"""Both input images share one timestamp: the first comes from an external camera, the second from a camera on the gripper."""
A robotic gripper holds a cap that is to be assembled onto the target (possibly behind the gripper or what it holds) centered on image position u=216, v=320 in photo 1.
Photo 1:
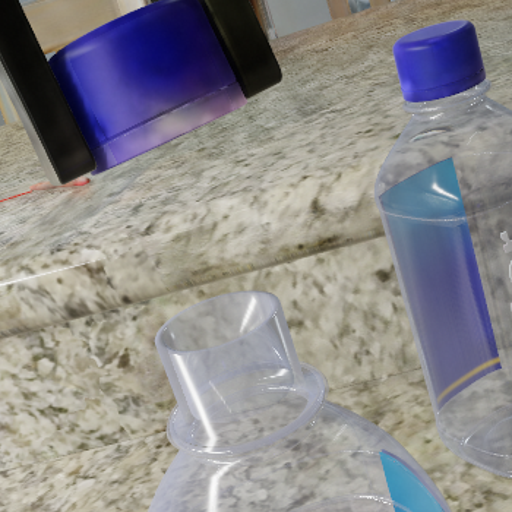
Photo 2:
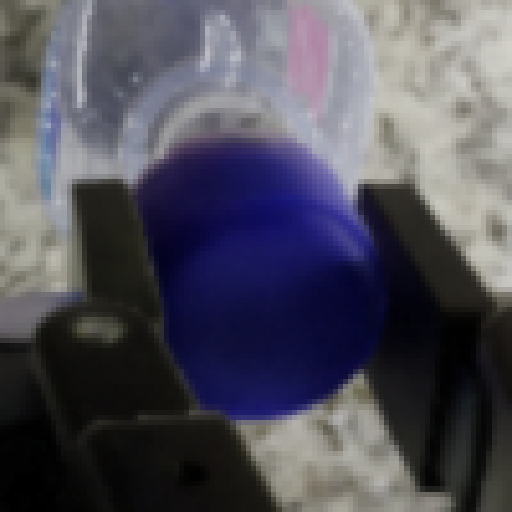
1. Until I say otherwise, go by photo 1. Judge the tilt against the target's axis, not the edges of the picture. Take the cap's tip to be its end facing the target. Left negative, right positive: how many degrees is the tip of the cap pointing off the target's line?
6°

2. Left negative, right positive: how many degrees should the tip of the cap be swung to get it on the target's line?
-6°

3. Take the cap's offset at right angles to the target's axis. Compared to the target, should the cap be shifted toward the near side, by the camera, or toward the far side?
Toward the near side, 2 mm.

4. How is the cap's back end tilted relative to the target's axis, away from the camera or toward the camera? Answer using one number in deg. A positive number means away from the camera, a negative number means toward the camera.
11

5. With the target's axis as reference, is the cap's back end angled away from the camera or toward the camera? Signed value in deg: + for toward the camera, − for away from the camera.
-11
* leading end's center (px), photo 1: (170, 139)
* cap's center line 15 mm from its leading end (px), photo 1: (133, 61)
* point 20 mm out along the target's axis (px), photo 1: (183, 226)
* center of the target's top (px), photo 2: (229, 176)
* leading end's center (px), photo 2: (232, 238)
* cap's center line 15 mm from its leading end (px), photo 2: (252, 294)
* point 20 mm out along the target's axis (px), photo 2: (244, 204)
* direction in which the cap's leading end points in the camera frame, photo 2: [-0.01, -0.41, 0.91]
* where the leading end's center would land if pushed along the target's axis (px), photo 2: (208, 182)
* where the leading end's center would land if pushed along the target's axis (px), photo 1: (230, 312)
